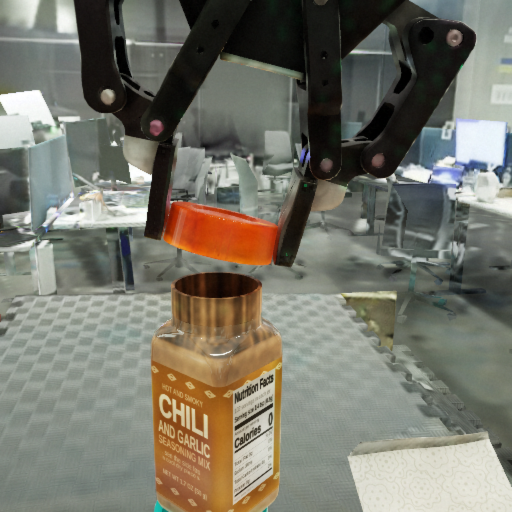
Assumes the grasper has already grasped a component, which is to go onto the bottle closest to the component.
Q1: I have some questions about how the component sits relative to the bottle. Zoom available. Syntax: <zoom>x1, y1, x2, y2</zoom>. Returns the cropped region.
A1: <zoom>150, 180, 320, 350</zoom>
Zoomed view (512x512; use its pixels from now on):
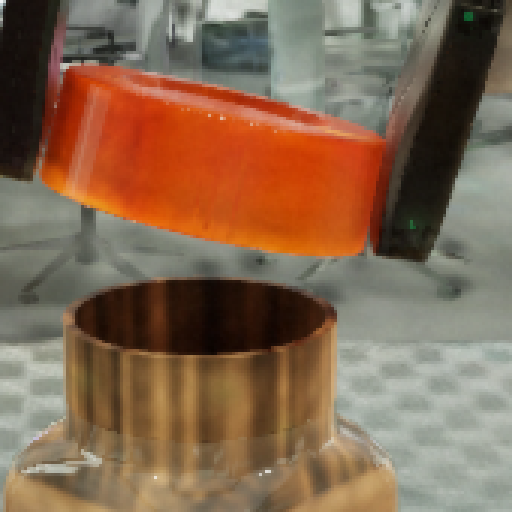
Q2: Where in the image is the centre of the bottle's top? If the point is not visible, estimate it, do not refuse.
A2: [202, 314]
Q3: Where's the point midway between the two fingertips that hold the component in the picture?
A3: [201, 214]
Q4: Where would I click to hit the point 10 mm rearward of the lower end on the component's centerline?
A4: [219, 138]
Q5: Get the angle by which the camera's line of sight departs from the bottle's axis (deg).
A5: 72
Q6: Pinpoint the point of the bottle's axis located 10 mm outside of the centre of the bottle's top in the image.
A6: [201, 243]
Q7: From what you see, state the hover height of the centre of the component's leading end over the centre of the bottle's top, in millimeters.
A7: 14
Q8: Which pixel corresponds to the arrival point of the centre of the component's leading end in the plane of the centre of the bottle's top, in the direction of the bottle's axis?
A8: [203, 312]
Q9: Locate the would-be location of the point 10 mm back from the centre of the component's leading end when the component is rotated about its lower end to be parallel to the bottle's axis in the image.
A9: [202, 138]
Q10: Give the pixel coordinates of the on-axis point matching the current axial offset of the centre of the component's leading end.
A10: [201, 212]
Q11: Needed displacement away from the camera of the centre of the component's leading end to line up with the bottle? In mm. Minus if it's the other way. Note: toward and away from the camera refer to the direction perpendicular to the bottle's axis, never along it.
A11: 0
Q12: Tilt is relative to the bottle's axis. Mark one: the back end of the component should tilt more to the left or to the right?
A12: left
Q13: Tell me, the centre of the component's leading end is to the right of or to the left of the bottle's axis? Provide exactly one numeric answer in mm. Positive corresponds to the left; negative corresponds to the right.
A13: 0
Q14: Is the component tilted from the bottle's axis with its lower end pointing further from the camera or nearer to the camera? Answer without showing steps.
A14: nearer
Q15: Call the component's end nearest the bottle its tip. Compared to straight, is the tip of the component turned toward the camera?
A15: Yes
